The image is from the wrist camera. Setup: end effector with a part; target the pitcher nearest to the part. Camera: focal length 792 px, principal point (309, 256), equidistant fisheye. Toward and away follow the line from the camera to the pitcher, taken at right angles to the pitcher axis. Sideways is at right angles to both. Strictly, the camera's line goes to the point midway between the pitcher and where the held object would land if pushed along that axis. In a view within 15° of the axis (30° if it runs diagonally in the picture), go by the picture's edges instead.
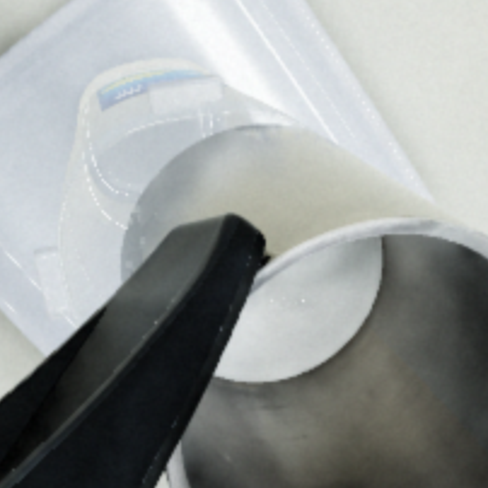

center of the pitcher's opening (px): (218, 262)
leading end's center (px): (260, 261)
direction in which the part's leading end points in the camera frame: [-0.30, -0.33, 0.90]
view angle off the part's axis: 24.3 degrees
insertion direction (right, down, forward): [-0.28, -0.34, 0.90]
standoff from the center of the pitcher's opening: 1 mm
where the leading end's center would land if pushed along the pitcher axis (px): (259, 260)
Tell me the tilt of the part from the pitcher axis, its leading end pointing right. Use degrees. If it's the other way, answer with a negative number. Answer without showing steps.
-1.1
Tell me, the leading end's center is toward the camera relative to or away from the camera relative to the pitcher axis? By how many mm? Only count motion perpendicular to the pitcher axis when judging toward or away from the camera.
away, 5 mm
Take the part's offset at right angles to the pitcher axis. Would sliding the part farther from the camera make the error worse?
Yes
